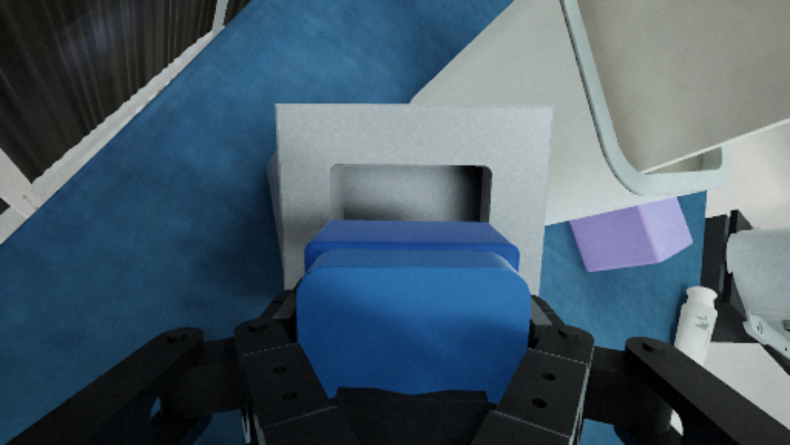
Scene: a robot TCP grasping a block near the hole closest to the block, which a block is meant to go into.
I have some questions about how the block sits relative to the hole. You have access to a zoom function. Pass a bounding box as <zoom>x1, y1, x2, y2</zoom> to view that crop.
<zoom>160, 15, 590, 445</zoom>
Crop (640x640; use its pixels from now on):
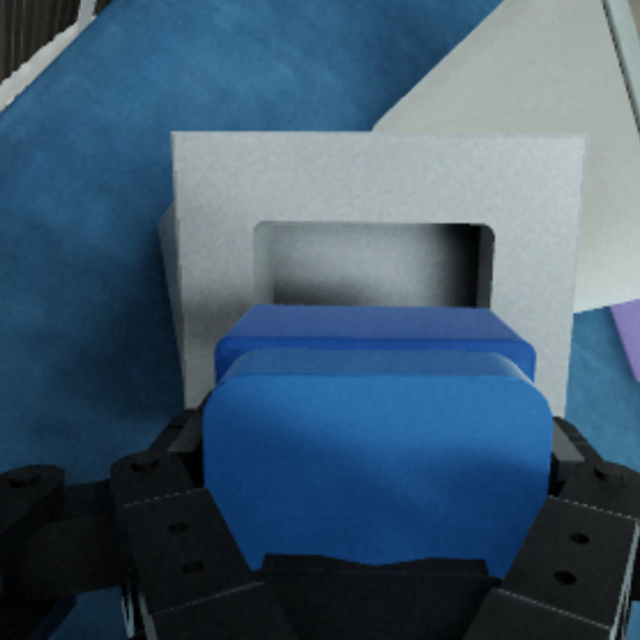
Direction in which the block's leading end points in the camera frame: [0.01, -0.19, 0.98]
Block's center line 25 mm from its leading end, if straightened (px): (364, 468)
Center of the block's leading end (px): (369, 425)
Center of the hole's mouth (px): (370, 339)
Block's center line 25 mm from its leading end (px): (371, 466)
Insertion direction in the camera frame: [0.07, -0.21, 0.98]
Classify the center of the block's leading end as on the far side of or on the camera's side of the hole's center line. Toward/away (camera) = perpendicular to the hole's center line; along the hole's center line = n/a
Far side
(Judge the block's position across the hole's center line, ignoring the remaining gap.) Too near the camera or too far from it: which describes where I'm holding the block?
Too far from it.
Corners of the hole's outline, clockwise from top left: (252, 220), (495, 223), (482, 453), (257, 444)
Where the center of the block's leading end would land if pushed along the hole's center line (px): (371, 401)
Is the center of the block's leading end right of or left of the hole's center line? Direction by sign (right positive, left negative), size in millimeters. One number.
2.6
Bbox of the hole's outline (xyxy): [252, 220, 495, 453]
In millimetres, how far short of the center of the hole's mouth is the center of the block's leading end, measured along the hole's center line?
Unclear at this size: about 14 to 33 mm. A closer look would help.
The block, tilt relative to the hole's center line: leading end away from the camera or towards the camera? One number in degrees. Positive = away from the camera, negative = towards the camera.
2
